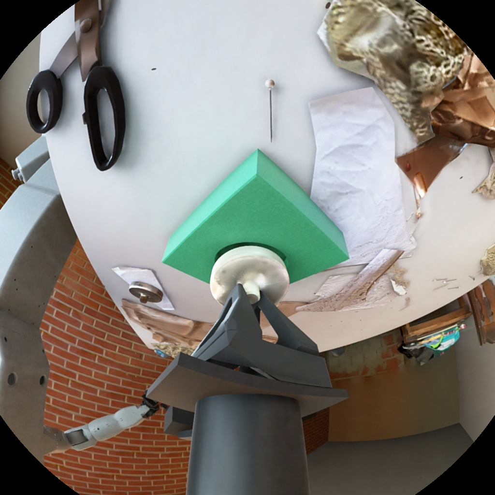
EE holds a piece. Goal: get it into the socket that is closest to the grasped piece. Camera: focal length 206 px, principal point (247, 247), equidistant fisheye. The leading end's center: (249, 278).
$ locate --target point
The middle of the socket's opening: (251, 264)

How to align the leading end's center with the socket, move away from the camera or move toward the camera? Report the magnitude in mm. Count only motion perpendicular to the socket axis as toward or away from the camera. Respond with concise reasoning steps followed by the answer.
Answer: Leading end at (249, 278), socket at (251, 264)
Gap along the axis ≈ 14.6 mm
Pushed straight in, it lands at (250, 264)
Its miss has a component of 0.4 px toward the camera
Scale that way ≈ 0.55 px/mm
Offset = 0.4 / 0.55 = 0.7 mm
=> Away, 0.7 mm
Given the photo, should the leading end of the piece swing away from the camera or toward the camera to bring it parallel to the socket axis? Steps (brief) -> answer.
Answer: If it were straight, the piece would be seen about 62° from end-on
It's seen about 39° from end-on
Its back end leans 62 - 39 = 23° toward the camera, so its leading end points away from the camera
=> Toward
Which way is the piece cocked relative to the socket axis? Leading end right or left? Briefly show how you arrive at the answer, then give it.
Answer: Leading end at (249, 278)
20 mm back along its center line: (250, 292)
If it were straight, that would be at (248, 298)
The difference has a component of 1.9 px right
At about 1.17 px/mm, that's 1.9 / 1.17 = 1.6 mm
Its back end leans asin(1.6 / 20) = 5° that way, so its leading end points left
=> Left
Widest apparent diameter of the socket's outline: 74 px
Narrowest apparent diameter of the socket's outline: 39 px
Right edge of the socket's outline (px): (287, 267)
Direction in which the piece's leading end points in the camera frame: [-0.03, -0.50, 0.86]
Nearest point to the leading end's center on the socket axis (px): (250, 278)
